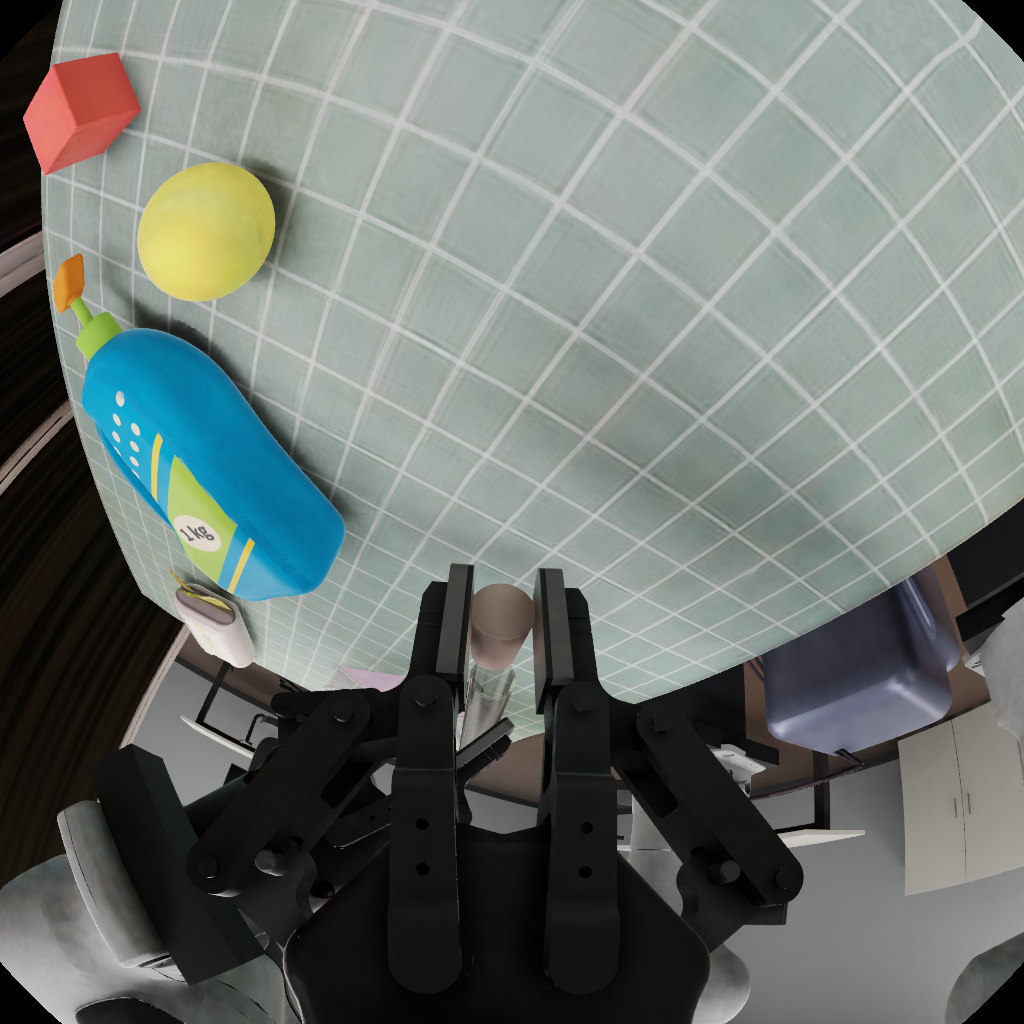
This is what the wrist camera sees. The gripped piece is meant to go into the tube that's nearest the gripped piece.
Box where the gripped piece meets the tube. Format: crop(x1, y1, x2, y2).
crop(380, 600, 560, 780)
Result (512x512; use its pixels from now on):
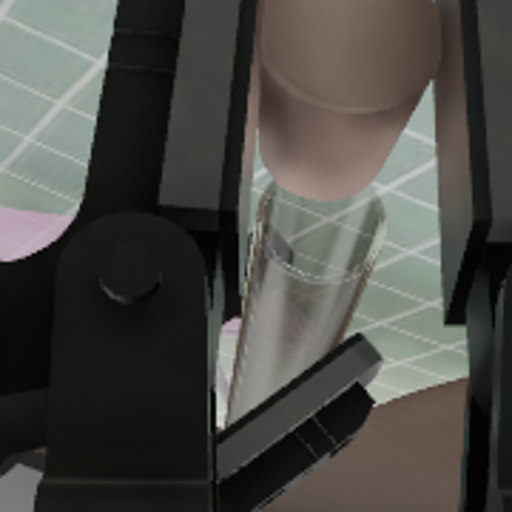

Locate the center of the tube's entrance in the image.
(321, 220)

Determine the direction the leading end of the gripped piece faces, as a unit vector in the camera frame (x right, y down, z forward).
[-0.14, 0.68, 0.72]

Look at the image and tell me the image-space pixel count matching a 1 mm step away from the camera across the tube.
6.3

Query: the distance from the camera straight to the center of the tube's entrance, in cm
19.7 cm

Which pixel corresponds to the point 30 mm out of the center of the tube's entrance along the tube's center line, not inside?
(345, 137)

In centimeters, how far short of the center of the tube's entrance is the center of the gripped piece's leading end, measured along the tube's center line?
3.6 cm

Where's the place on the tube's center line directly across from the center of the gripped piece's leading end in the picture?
(350, 117)

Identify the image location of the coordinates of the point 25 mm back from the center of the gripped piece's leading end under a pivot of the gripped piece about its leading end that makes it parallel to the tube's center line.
(345, 48)

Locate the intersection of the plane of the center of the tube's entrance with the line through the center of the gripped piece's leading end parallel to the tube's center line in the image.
(297, 243)

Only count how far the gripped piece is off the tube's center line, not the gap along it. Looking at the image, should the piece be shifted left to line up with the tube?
No

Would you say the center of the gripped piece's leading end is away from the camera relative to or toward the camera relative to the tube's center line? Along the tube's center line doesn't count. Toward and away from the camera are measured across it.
toward

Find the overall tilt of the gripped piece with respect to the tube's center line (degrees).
2 deg
